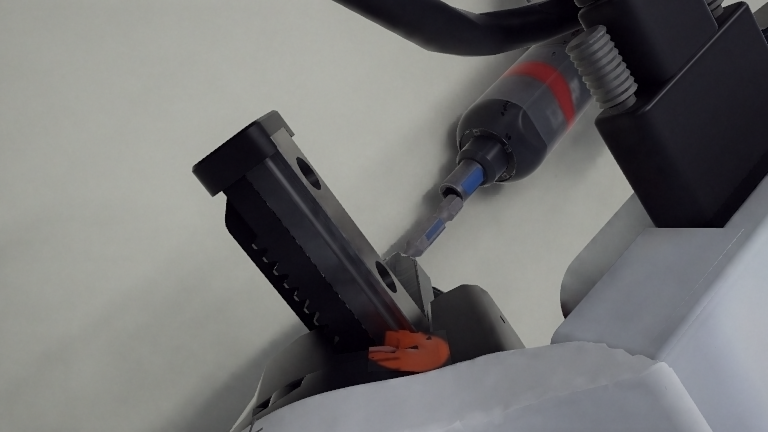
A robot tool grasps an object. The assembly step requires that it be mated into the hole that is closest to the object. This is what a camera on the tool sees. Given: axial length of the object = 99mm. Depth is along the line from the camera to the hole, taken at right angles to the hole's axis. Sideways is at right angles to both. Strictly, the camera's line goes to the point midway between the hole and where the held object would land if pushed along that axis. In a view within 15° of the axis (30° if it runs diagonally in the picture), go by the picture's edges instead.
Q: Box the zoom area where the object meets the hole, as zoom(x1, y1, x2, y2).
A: zoom(410, 160, 520, 270)
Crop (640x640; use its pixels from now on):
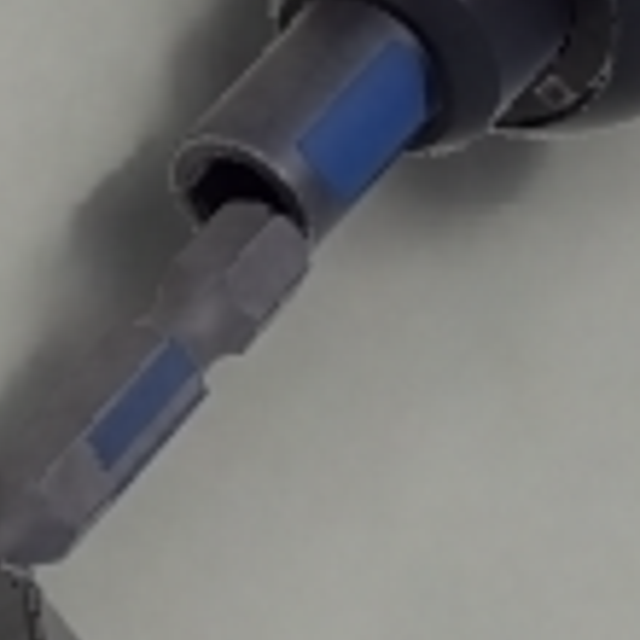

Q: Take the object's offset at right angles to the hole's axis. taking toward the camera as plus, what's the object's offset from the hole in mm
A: +1.7 mm

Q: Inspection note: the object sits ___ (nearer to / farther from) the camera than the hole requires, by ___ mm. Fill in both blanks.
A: Nearer to, 1.7 mm

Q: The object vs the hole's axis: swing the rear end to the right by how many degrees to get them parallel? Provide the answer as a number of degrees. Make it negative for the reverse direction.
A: 0

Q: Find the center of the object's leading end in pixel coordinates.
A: (269, 238)

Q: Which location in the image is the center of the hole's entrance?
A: (239, 206)

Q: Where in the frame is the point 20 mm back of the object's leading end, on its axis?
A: (79, 452)

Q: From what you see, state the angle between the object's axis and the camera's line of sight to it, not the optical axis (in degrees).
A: 53°

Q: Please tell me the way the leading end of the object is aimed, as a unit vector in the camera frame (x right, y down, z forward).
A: [0.60, -0.61, 0.52]

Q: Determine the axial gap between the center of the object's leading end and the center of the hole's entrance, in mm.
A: 1.5 mm

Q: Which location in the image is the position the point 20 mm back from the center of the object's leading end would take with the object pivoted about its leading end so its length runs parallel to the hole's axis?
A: (79, 451)

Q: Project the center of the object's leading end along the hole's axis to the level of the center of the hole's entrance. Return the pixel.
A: (283, 223)
